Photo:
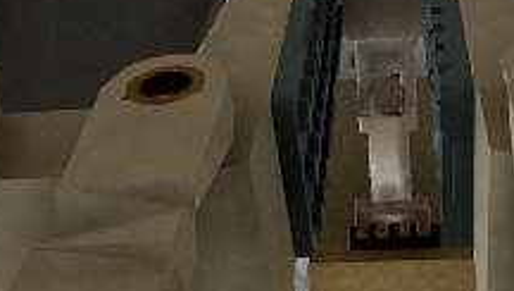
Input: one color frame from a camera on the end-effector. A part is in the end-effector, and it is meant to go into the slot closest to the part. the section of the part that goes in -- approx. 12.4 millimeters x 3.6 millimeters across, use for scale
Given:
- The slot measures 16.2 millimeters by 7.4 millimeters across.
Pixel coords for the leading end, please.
(393, 233)
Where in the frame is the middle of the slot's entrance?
(394, 236)
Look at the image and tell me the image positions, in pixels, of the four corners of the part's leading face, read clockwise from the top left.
(357, 229), (428, 227), (429, 236), (357, 239)
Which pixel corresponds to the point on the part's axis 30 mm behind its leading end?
(385, 67)
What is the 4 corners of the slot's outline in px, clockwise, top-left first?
(348, 225), (439, 223), (441, 248), (347, 250)
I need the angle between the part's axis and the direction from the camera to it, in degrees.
60°
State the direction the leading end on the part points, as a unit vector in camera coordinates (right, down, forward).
[0.04, 0.90, 0.43]
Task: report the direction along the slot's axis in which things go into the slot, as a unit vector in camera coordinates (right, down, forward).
[0.03, 0.85, 0.53]
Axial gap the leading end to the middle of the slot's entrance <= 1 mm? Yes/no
Yes
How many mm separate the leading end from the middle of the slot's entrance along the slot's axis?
0.9 mm
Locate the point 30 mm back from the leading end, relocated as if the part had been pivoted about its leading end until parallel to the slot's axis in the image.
(388, 75)
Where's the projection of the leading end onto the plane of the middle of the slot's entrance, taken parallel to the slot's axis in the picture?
(393, 237)
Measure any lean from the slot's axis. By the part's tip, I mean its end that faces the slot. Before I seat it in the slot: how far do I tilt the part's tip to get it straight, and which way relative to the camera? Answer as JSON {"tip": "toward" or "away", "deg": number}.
{"tip": "away", "deg": 6}
